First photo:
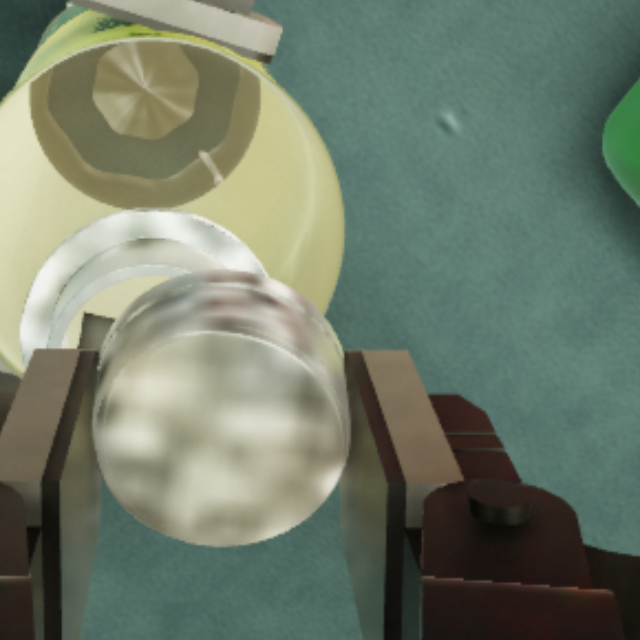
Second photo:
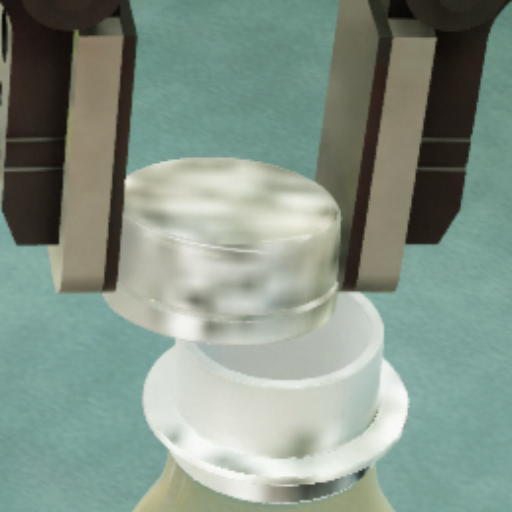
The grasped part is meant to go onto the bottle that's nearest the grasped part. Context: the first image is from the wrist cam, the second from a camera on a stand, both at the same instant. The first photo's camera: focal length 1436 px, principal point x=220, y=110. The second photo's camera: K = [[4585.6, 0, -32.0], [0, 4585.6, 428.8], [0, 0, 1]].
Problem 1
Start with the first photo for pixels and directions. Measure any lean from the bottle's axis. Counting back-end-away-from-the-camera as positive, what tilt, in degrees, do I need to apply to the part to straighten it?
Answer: -9 degrees

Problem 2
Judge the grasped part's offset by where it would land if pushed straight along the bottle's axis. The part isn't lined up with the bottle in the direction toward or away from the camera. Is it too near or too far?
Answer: Too far

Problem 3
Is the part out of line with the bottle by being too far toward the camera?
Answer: No

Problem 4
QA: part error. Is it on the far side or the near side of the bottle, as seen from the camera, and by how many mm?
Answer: Far side, 0.8 mm

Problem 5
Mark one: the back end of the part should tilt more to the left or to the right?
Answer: right

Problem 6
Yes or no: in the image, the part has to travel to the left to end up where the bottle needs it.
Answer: Yes
